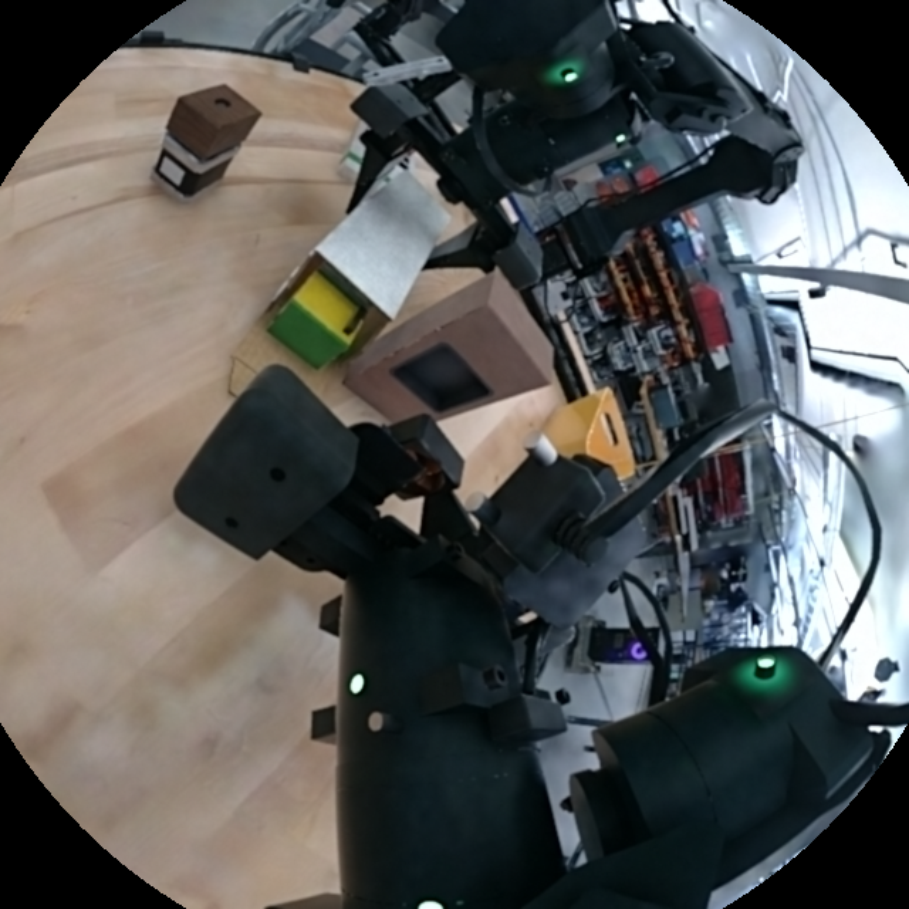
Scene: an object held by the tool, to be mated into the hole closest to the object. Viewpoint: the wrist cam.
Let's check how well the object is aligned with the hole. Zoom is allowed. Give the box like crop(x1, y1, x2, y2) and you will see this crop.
crop(340, 300, 550, 510)
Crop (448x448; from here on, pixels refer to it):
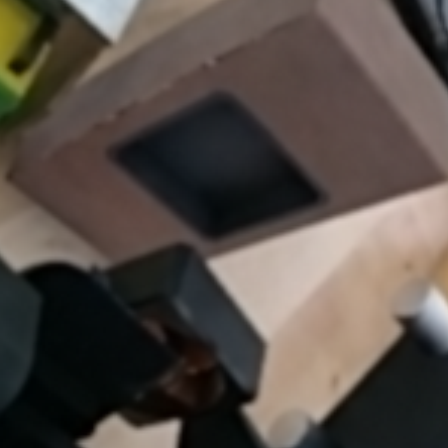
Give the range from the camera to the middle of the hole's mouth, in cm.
21.5 cm
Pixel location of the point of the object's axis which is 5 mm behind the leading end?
(162,328)
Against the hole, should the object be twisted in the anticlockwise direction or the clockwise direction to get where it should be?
anticlockwise
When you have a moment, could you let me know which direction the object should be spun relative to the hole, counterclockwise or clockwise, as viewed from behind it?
Counterclockwise
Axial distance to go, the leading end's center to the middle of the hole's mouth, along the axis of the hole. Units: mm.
38.1 mm
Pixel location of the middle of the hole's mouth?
(216,175)
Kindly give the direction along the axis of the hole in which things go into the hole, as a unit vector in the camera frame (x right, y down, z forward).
[0.20, -0.85, 0.50]
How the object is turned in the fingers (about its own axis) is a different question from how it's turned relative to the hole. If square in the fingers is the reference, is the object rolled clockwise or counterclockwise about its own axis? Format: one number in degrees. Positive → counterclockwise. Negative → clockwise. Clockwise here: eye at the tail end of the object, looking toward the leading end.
-10
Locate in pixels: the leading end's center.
(166,314)
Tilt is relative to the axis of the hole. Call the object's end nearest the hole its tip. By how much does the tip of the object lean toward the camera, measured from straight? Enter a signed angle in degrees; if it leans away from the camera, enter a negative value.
-12°
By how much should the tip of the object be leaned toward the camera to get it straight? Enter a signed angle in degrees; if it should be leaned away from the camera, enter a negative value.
12°
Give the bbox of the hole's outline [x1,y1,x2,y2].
[109, 95, 325, 240]
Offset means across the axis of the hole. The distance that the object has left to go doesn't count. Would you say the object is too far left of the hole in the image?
Yes
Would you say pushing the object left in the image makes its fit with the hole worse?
Yes
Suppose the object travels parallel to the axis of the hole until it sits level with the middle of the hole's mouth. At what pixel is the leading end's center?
(199,205)
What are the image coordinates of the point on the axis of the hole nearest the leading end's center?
(182,288)
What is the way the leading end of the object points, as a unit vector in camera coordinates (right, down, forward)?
[0.16, -0.73, 0.67]
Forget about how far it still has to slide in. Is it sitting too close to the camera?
No
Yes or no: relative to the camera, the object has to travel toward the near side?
Yes
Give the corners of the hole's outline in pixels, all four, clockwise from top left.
(109,153), (224,95), (325,199), (209,240)
